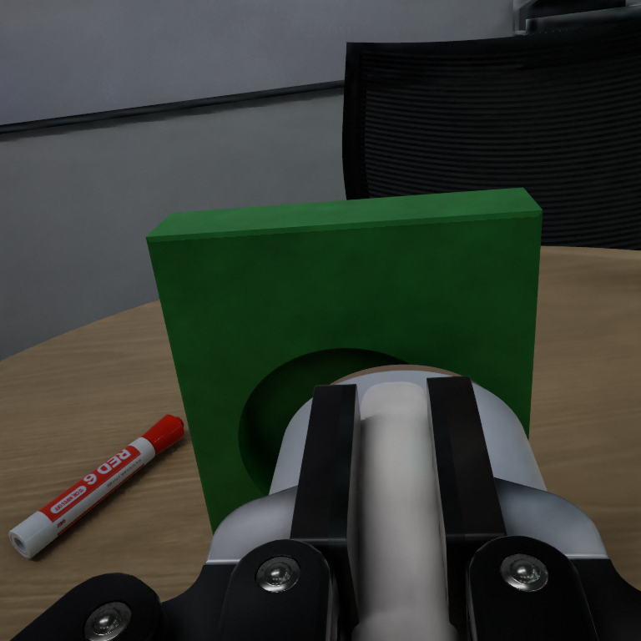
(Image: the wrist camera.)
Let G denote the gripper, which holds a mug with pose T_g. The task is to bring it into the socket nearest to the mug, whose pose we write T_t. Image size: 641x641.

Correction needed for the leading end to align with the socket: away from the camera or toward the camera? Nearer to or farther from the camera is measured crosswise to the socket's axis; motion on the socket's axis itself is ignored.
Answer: away

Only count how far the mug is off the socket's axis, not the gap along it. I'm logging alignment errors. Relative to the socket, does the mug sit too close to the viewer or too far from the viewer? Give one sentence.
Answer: It sits too close to the viewer.

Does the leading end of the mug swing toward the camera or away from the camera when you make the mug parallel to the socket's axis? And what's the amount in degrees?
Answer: away, 14.3°

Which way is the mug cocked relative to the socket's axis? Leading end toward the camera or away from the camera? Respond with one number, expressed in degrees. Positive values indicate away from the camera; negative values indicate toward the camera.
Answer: -14.3

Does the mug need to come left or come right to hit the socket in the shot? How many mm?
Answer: Left, 18.5 mm

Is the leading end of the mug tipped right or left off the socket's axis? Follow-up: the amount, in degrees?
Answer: left, 1.0°
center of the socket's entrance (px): (348, 446)
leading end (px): (401, 437)
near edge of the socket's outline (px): (347, 348)
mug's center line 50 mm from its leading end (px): (409, 579)
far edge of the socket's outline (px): (349, 531)
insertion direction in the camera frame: [0.08, -0.44, 0.90]
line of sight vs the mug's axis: 51.0°
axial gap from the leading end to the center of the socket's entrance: 13.4 mm
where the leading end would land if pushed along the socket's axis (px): (399, 415)
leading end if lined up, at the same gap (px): (347, 470)
